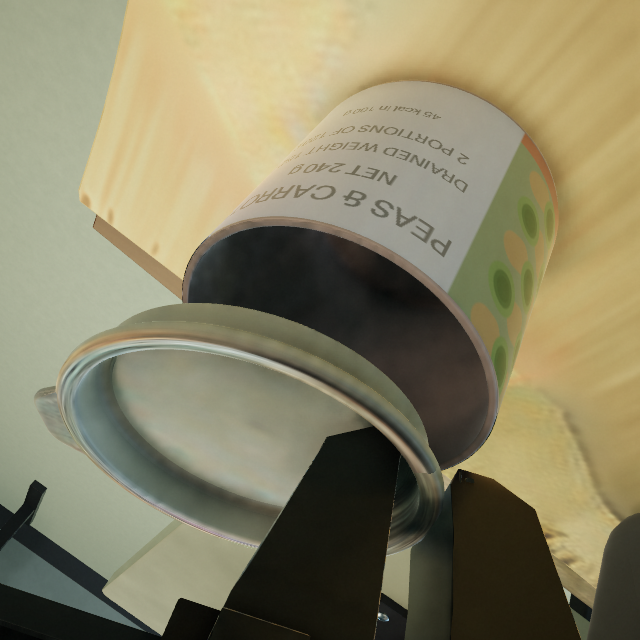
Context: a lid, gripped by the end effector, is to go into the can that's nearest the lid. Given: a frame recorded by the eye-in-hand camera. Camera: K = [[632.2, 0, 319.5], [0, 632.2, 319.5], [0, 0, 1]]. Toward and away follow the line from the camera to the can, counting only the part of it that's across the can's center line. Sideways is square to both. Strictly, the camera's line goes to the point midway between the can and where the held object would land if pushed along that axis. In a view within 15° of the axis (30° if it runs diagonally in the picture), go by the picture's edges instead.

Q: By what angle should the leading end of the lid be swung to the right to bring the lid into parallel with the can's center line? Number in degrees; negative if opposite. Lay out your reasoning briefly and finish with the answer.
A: Leading end at (259, 423)
10 mm back along its center line: (240, 473)
If it were straight, that would be at (230, 468)
The difference has a component of 11.6 px to the right
At about 6.14 px/mm, that's 11.6 / 6.14 = 1.9 mm
Its rear end leans asin(1.9 / 10) = 11° that way, so its leading end points to the left
Final answer: 11
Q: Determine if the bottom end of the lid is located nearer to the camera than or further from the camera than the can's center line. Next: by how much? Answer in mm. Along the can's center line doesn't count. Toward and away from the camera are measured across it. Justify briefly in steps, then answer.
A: Leading end at (259, 423), can at (326, 365)
Gap along the axis ≈ 15.6 mm
Pushed straight in, it lands at (299, 362)
Its miss has a component of 12.1 px further from the camera
Scale that way ≈ 3.21 px/mm
Offset = 12.1 / 3.21 = 3.8 mm
Final answer: further, 3.8 mm
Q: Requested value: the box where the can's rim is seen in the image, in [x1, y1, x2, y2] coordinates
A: [188, 227, 487, 471]
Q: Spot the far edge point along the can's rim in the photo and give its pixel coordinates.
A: (280, 433)
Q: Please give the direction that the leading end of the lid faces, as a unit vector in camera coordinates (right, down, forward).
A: [0.25, -0.71, 0.66]
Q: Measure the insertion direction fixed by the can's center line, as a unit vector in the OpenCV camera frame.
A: [0.42, -0.63, 0.65]
